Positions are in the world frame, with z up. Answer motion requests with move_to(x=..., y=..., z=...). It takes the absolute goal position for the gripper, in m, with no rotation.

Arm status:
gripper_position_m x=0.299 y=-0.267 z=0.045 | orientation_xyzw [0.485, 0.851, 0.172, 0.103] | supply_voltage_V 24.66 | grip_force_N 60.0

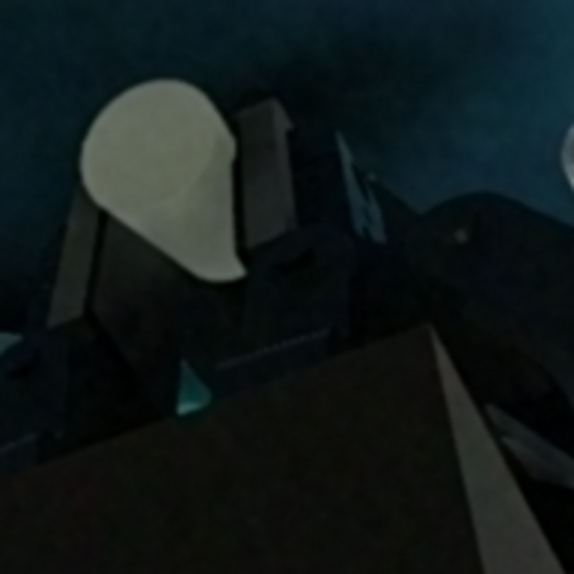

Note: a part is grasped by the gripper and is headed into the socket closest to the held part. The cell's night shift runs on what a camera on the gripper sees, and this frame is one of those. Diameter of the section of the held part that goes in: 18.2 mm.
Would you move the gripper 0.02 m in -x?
move_to(x=0.279, y=-0.267, z=0.045)
